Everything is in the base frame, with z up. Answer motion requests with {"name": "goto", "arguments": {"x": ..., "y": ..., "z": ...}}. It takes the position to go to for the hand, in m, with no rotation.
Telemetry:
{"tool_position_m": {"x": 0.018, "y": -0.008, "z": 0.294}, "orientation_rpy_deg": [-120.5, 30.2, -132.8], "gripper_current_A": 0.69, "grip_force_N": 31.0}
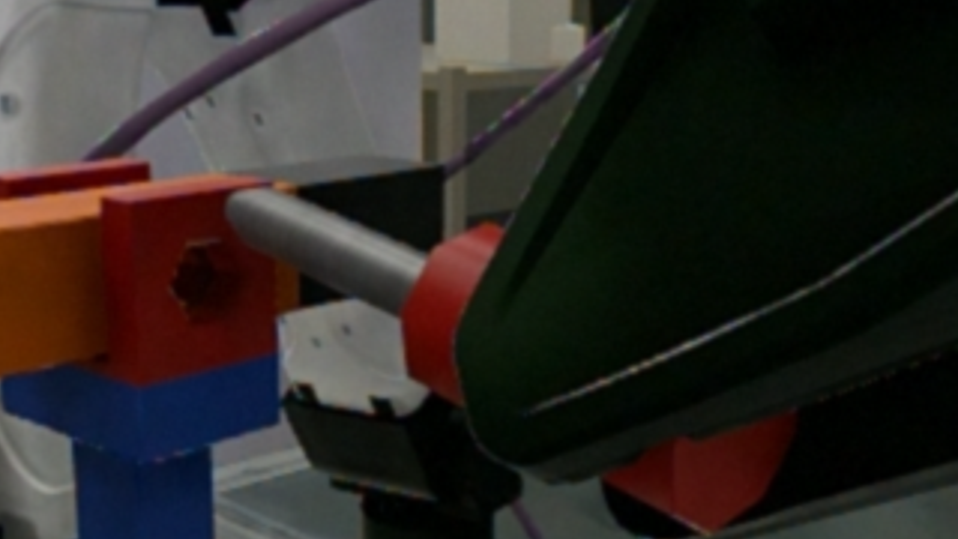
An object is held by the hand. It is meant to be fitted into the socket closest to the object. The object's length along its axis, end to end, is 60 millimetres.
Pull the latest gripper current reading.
0.69 A
